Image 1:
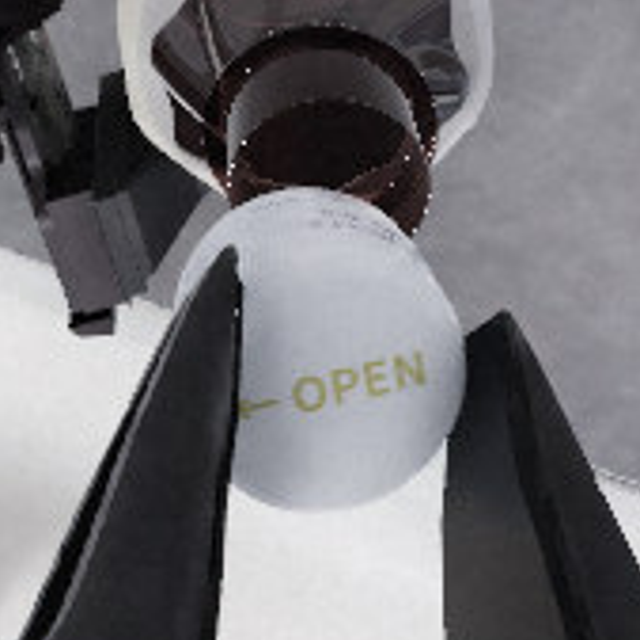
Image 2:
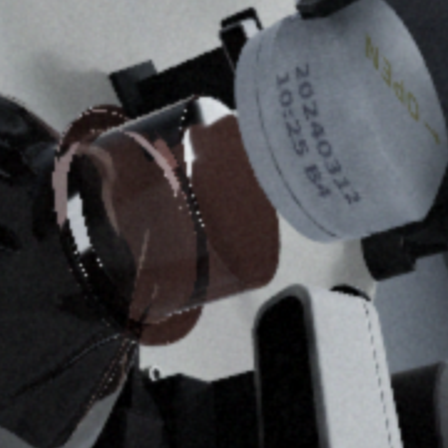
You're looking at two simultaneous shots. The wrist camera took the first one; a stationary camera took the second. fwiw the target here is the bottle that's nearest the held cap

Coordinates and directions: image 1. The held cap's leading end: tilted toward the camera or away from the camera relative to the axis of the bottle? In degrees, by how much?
away, 9.6°

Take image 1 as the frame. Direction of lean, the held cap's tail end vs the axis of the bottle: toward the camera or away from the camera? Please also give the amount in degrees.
toward, 9.6°

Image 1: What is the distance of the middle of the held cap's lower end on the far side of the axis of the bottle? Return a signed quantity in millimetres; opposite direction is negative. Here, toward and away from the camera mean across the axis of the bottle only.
10.8

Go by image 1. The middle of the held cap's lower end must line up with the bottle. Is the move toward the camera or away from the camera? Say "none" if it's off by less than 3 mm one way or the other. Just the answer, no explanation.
toward

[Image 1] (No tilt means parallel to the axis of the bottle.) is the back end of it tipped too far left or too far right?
right

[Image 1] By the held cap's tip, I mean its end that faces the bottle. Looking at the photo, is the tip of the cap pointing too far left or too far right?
It's pointing too far left.
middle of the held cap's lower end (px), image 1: (301, 310)
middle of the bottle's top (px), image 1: (328, 191)
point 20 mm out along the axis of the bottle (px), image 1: (347, 303)
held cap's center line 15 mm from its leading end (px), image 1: (328, 385)
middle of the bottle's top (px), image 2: (237, 188)
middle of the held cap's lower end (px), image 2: (303, 134)
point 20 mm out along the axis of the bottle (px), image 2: (392, 134)
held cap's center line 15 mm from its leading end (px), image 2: (404, 99)
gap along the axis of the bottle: 7.0 mm
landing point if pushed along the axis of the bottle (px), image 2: (257, 151)
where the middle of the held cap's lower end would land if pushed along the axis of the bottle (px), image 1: (297, 271)
